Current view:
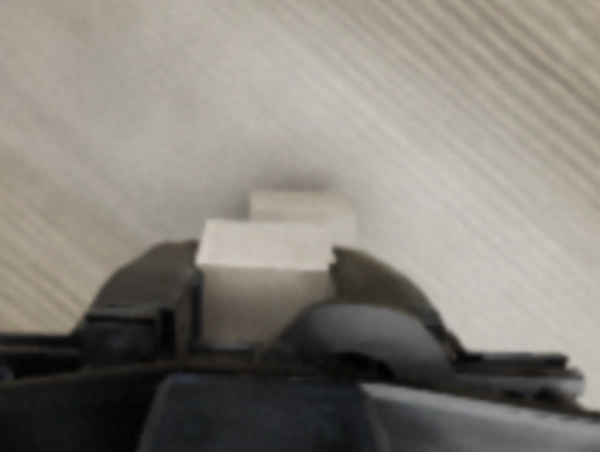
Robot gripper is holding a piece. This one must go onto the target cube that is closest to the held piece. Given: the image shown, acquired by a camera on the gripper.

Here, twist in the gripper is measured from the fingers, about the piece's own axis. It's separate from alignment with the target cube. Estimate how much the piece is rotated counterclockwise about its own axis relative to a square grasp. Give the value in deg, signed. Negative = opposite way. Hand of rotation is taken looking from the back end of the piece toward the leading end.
-1

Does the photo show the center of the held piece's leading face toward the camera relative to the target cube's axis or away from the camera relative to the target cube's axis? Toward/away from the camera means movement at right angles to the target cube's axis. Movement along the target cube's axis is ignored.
Toward

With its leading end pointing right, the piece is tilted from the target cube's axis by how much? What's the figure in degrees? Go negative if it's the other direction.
+1

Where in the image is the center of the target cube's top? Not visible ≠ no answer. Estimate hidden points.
[301, 263]

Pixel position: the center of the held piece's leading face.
[263, 277]

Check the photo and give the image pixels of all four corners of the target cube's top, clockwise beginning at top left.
[249, 209], [357, 212], [352, 316], [246, 311]

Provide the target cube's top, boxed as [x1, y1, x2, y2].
[246, 209, 357, 316]

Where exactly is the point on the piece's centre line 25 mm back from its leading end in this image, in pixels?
[263, 325]

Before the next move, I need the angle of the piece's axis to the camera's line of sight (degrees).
23 degrees

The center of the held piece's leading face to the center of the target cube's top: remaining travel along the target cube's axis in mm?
Unclear at this size: about 9 to 28 mm. A closer look would help.

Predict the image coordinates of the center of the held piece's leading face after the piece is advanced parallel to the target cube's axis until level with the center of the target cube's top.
[263, 256]
